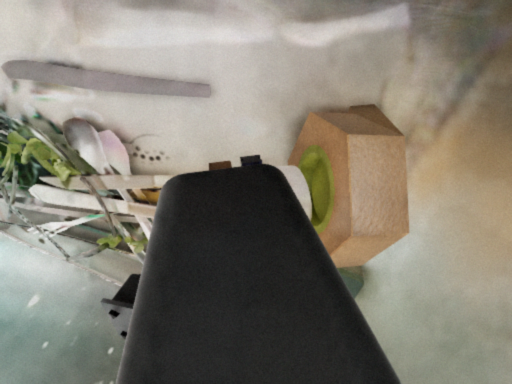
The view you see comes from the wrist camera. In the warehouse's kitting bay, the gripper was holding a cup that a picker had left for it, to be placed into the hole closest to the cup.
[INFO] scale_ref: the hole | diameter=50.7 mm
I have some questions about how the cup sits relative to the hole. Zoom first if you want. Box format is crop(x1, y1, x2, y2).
crop(220, 120, 390, 290)
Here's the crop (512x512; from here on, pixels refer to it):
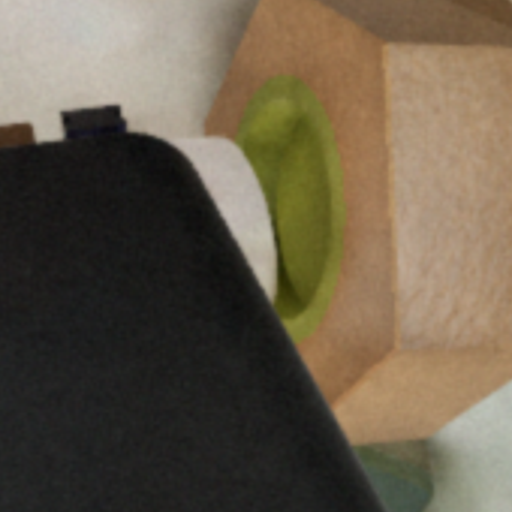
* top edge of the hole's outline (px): [275, 99]
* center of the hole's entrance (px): [277, 210]
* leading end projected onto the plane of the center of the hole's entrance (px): [273, 229]
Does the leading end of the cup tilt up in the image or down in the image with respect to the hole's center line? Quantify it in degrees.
up, 10.1°
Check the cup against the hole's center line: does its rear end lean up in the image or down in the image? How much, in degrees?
down, 10.1°
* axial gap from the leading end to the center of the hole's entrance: 9.1 mm
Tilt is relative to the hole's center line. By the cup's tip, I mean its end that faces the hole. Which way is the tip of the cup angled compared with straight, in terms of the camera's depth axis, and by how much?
Toward the camera, 2.0°
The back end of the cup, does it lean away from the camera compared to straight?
Yes
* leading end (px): [237, 230]
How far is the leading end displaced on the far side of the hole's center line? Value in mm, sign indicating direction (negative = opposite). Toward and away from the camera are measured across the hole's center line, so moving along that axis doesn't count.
+2.3
